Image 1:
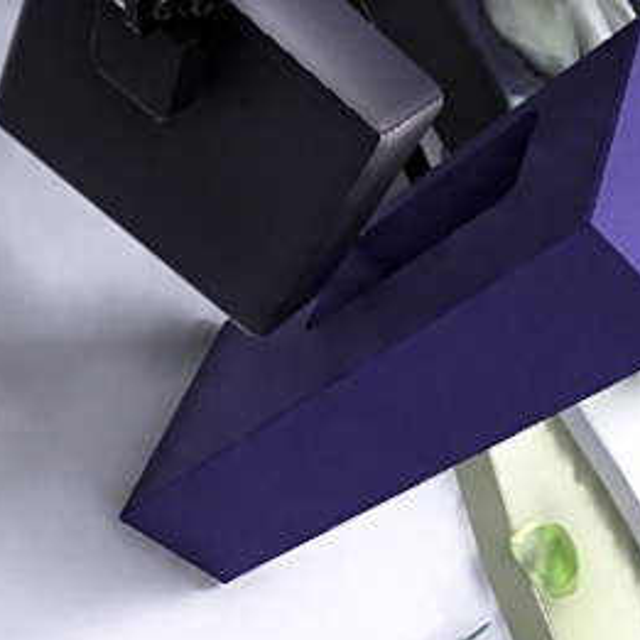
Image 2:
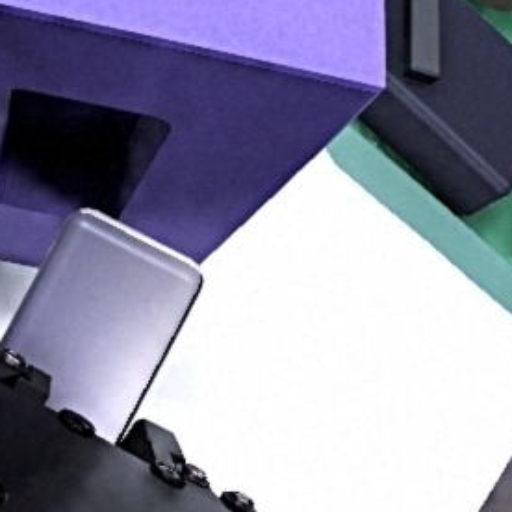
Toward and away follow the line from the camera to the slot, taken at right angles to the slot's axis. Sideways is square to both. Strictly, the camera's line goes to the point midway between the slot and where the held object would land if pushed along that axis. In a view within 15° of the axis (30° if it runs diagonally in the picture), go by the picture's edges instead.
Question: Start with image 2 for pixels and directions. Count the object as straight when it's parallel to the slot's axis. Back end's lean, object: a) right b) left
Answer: b

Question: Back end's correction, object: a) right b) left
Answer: a

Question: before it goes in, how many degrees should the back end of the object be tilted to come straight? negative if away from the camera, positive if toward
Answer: +14°

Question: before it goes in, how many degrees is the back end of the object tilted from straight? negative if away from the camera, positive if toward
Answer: -14°

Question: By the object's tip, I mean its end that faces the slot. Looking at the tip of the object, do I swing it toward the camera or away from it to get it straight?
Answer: Away

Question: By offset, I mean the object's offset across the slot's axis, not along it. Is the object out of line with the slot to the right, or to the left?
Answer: right
